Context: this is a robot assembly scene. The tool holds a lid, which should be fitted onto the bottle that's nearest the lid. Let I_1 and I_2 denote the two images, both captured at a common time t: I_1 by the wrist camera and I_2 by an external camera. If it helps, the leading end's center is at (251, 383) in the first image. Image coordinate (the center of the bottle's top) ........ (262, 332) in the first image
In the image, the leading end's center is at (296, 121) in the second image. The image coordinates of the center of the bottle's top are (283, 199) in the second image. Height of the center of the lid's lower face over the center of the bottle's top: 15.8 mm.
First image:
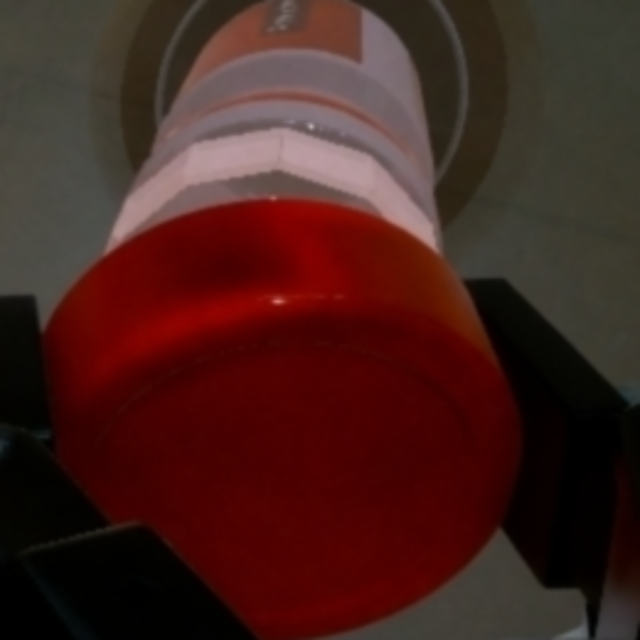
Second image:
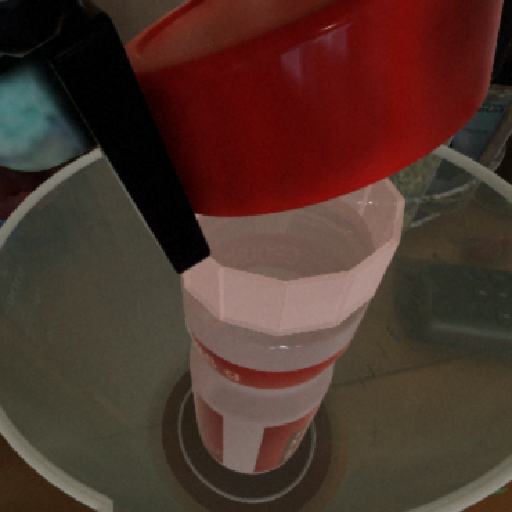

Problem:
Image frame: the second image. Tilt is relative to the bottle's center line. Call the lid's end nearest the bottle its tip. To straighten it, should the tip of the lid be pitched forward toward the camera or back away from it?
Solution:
The tip should be pitched back away from the camera.
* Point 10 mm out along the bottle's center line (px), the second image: (290, 153)
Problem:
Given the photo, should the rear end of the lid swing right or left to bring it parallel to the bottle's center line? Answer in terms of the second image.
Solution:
Right
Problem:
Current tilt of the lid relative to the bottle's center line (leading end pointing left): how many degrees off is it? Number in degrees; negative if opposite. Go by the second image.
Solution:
-18
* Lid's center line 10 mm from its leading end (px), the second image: (285, 57)
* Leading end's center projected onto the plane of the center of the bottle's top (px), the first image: (258, 331)
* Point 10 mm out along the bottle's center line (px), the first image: (258, 364)
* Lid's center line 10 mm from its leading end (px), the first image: (264, 437)
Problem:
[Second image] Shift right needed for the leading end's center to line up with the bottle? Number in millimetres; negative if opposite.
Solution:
-0.4
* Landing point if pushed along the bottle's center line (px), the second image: (285, 198)
